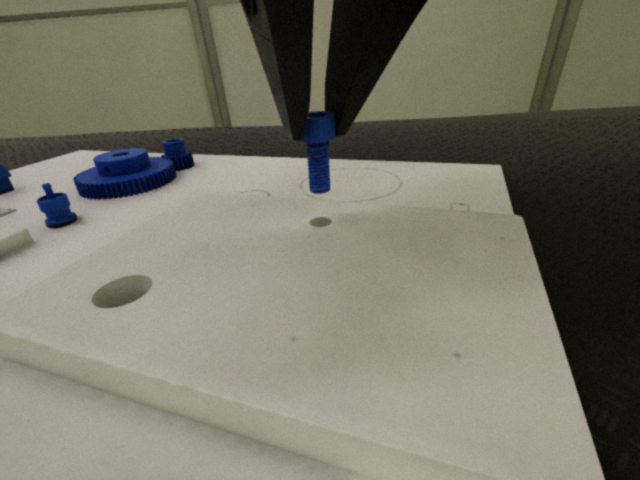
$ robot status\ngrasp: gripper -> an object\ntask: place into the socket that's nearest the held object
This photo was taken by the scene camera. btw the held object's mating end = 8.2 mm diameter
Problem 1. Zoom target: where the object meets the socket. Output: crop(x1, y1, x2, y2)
crop(230, 100, 400, 270)
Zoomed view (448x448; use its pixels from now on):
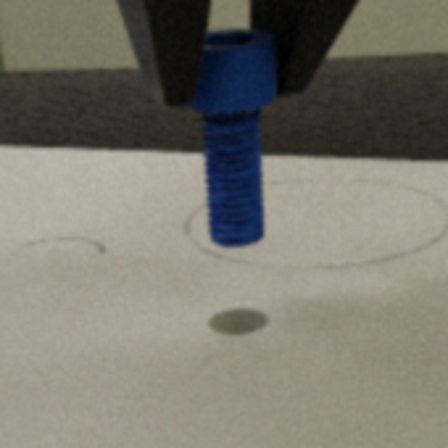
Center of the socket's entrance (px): [238, 320]
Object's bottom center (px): [237, 235]
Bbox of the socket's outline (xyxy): [208, 308, 267, 333]
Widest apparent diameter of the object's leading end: 56 px
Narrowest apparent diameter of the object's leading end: 22 px
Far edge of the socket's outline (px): [237, 308]
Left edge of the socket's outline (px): [208, 322]
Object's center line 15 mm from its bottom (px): [231, 136]
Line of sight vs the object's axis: 66°
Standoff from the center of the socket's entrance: 12.8 mm
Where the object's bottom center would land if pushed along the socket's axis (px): [242, 313]
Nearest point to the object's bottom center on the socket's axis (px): [233, 241]
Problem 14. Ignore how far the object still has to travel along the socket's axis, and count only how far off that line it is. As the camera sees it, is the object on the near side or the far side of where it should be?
the far side
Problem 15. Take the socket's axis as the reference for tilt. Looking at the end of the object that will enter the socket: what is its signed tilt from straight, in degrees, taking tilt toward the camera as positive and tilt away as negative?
-3°
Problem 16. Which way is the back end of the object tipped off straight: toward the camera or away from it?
The back end is tipped toward the camera.
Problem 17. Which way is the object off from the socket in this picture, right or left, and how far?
Right, 0.7 mm
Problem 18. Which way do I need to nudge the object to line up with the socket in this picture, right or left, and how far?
Left, 0.7 mm
